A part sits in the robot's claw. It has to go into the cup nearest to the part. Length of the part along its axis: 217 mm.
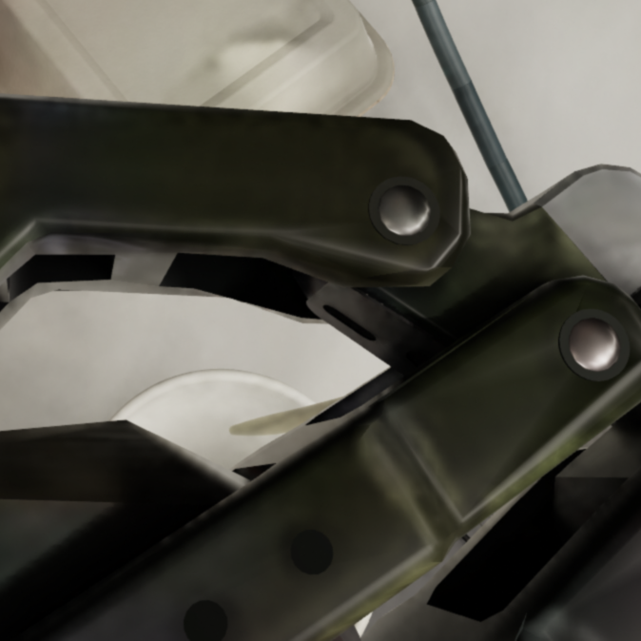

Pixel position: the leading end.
(233, 430)
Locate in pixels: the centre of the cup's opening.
(230, 532)
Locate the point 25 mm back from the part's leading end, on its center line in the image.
(260, 421)
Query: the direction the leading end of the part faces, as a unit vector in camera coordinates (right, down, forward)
[-0.22, 0.33, 0.92]
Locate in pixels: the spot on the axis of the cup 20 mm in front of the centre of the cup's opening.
(251, 531)
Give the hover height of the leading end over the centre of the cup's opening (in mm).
1 mm
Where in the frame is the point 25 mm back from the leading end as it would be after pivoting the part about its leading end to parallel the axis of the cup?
(259, 420)
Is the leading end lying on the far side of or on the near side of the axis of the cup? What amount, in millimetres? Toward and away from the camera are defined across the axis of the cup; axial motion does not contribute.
far side, 7 mm
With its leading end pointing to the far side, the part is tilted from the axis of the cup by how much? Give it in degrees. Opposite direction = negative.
-1
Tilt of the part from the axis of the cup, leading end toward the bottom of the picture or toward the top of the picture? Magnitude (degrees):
up, 1 degree
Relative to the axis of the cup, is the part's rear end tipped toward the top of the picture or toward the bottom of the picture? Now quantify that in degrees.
down, 1 degree
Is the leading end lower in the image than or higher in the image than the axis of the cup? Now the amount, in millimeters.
higher, 26 mm
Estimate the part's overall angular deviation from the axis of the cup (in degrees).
1 degree
